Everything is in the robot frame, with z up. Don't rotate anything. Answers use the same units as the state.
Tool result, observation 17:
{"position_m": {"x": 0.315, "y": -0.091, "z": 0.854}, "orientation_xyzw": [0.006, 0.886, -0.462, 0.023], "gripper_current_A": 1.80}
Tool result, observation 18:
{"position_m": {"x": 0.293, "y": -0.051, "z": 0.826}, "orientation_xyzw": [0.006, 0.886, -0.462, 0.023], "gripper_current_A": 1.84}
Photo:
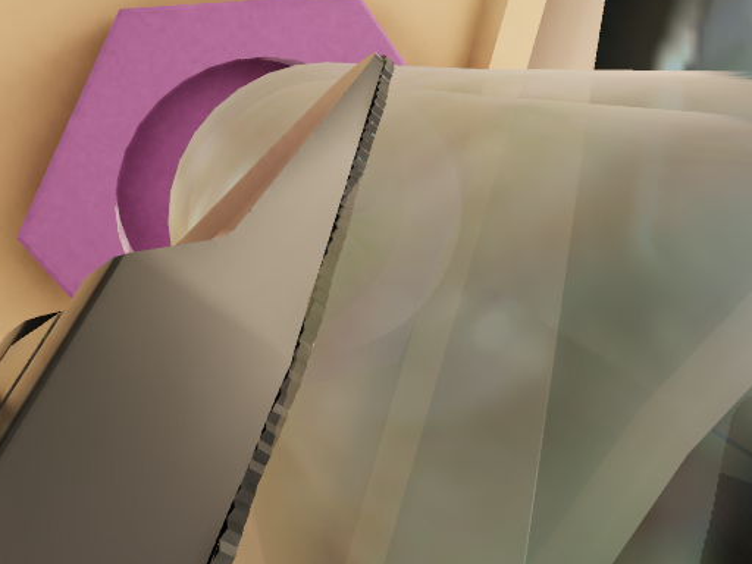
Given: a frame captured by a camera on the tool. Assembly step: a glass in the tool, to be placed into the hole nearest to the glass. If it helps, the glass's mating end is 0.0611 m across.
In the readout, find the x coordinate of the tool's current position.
0.293

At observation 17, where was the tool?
{"x": 0.315, "y": -0.091, "z": 0.854}
